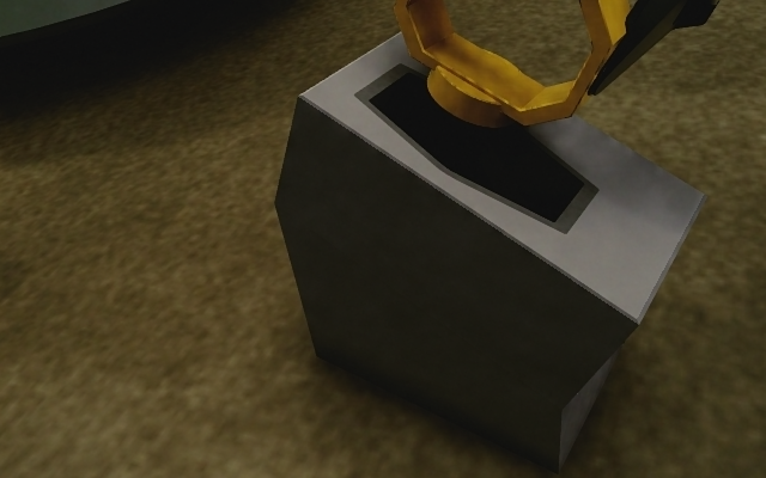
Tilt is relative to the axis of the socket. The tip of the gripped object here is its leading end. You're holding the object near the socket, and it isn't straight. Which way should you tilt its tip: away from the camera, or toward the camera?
away

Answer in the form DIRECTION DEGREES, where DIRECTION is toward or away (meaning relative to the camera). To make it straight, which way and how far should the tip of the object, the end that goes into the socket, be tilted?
away 4

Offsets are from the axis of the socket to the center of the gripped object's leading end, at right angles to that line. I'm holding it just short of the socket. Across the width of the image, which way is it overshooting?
To the left.

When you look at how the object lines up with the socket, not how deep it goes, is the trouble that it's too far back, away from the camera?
Yes
